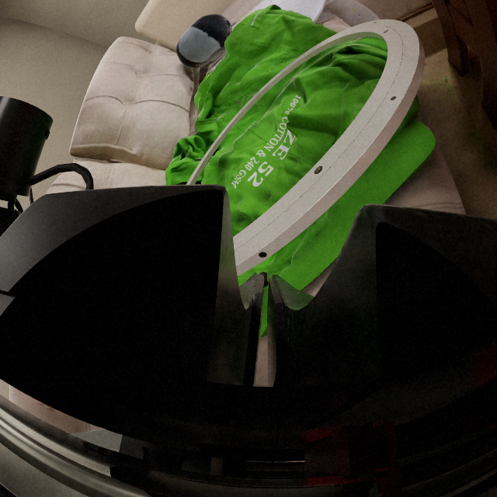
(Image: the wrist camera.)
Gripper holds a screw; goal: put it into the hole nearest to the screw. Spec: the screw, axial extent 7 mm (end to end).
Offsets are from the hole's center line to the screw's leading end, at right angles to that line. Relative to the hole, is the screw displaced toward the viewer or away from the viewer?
Away from the viewer
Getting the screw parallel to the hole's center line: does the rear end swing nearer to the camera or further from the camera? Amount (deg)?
Can't tell exactly from this view: probably between 39 degrees nearer and 2 degrees further. A closer look or another angle would help.
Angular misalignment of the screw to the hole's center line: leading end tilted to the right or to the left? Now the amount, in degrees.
Unclear from this view: probably between 36 degrees left and 6 degrees right. A closer look or another angle would help.
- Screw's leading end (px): (263, 274)
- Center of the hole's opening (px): (262, 254)
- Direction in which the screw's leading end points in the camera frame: [0.02, -0.75, 0.66]
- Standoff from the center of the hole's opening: 8.4 mm
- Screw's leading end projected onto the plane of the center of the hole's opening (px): (263, 262)
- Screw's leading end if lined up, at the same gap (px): (263, 266)
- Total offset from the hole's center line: 6.1 mm
